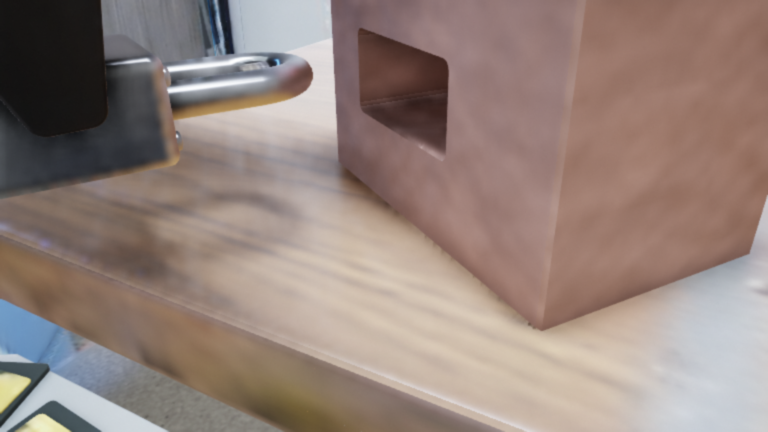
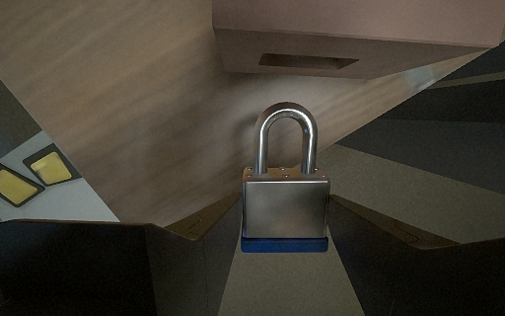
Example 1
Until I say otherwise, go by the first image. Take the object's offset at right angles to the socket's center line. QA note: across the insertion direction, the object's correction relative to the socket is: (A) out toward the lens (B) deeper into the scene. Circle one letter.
A
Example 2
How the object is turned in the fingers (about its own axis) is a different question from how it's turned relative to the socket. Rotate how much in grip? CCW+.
+4°
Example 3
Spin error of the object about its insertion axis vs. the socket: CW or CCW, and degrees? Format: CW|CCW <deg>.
CCW 4
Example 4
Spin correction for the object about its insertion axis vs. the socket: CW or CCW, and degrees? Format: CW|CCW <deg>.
CW 4
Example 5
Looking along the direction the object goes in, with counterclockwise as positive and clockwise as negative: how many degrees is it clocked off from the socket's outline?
4°
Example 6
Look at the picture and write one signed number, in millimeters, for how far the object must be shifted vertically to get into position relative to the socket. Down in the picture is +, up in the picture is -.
+7.0 mm
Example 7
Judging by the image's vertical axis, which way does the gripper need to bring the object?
Down
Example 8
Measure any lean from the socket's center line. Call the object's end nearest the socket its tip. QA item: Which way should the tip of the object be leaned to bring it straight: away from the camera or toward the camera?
The tip should be leaned 2° toward the camera.
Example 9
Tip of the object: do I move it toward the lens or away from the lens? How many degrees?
Toward the lens, 2°
